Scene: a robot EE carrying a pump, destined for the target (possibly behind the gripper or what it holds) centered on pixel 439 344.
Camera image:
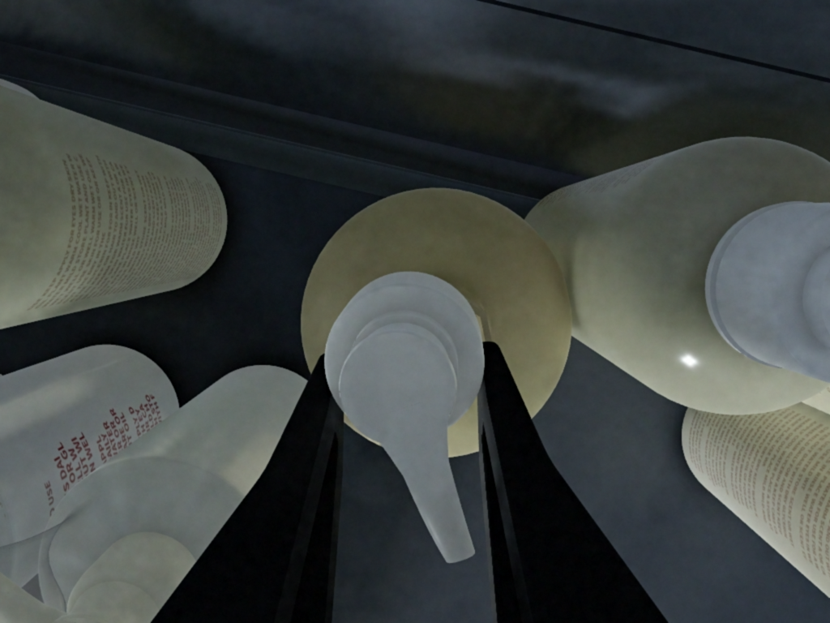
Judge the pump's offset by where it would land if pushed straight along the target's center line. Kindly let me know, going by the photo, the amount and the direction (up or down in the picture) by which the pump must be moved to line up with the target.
Down, 2 mm
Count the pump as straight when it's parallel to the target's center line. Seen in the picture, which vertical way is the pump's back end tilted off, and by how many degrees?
Down, 2°
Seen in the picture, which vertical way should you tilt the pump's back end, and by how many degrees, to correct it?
Up, 2°
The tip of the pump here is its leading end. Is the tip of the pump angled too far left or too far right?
Too far right
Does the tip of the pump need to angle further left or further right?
Further left
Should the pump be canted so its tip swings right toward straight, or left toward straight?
Left
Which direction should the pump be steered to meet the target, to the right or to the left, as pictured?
It should be steered to the right.
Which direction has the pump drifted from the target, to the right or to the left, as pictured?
It has drifted to the left.
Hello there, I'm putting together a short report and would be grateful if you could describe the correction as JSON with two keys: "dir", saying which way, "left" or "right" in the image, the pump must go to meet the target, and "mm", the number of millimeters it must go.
{"dir": "right", "mm": 6}
